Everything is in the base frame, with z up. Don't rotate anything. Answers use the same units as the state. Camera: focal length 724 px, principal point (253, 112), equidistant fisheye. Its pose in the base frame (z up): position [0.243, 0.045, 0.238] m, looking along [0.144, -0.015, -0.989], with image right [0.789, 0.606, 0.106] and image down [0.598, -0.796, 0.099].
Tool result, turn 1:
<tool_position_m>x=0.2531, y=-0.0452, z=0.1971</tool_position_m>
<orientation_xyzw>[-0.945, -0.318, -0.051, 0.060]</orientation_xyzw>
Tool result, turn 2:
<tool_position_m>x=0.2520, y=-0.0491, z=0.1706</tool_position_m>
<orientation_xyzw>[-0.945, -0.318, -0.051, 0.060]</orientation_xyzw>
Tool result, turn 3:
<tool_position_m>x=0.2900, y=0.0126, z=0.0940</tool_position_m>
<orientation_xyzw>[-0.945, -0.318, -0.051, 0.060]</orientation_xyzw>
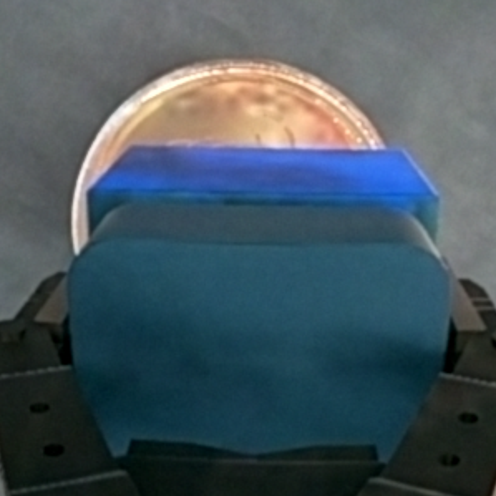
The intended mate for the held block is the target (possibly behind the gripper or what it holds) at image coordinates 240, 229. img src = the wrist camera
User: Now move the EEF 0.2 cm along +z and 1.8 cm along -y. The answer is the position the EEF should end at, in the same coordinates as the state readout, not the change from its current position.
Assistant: x=0.2900, y=-0.0054, z=0.0960
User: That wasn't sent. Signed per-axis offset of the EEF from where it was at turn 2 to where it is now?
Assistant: x=0.0380, y=0.0617, z=-0.0766
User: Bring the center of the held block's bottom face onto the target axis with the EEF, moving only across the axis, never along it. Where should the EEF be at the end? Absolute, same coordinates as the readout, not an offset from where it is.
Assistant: x=0.2812, y=0.0168, z=0.0940
